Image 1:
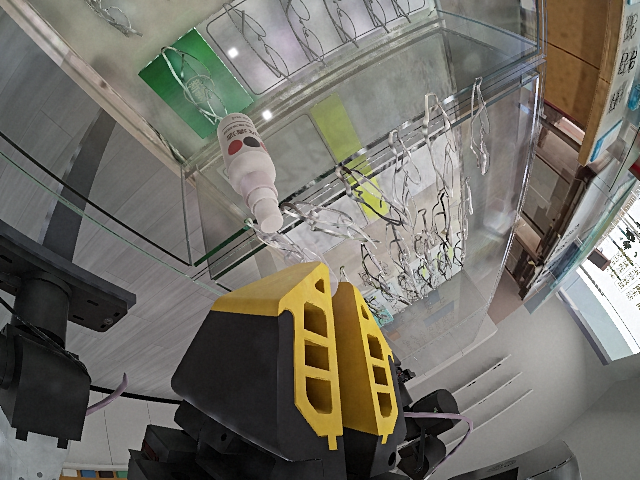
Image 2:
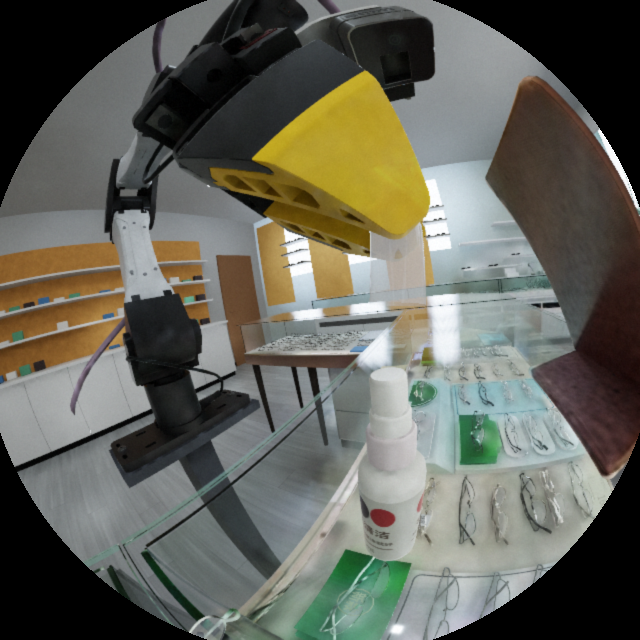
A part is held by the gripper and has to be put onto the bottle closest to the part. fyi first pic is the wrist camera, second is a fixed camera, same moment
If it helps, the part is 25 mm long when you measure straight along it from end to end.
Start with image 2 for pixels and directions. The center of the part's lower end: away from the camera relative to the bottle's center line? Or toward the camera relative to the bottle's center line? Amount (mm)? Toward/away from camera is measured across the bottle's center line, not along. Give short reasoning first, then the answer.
Image 2: leading end at (397, 304), bottle at (387, 373)
Image 1: leading end at (300, 254), bottle at (271, 224)
Let g be the gap along the axis, d the offset away from image 2's camera, and s the offset to the right in image 2
s ≈ 5.2 mm
In image 2 it looks 18.9 mm out along the axis: 0.92 g + 0.38 d - 0.01 s = 18.9
In image 1 it looks 17.5 mm out along the axis: 0.72 g - 0.6 d - 0.35 s = 17.5
Solving: g = 22.7 mm, d = -5.0 mm
Answer: Toward, 5.0 mm
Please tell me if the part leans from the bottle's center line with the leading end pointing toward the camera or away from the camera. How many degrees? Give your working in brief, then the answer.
If it were straight, the part would be seen about 84° from end-on
It's seen about 94° from end-on
Its rear end leans 94 - 84 = 10° away from the camera, so its leading end points toward the camera
Answer: Toward, 10°
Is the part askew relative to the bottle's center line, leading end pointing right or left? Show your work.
Leading end at (397, 304)
10 mm back along its center line: (397, 270)
If it were straight, that would be at (392, 269)
The difference has a component of 4.9 px right
At about 3.44 px/mm, that's 4.9 / 3.44 = 1.4 mm
Its rear end leans asin(1.4 / 10) = 8° that way, so its leading end points left
Answer: Left
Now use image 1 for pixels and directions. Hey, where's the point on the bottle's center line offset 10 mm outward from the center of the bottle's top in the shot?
(277, 238)
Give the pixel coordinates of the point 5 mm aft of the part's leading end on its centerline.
(304, 261)
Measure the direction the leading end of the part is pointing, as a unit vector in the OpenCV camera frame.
[-0.37, -0.54, 0.75]
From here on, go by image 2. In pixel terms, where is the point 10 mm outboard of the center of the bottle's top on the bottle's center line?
(385, 344)
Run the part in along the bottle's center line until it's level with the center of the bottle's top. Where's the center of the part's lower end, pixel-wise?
(404, 378)
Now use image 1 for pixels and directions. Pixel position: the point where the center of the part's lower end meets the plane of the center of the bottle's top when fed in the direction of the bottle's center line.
(285, 221)
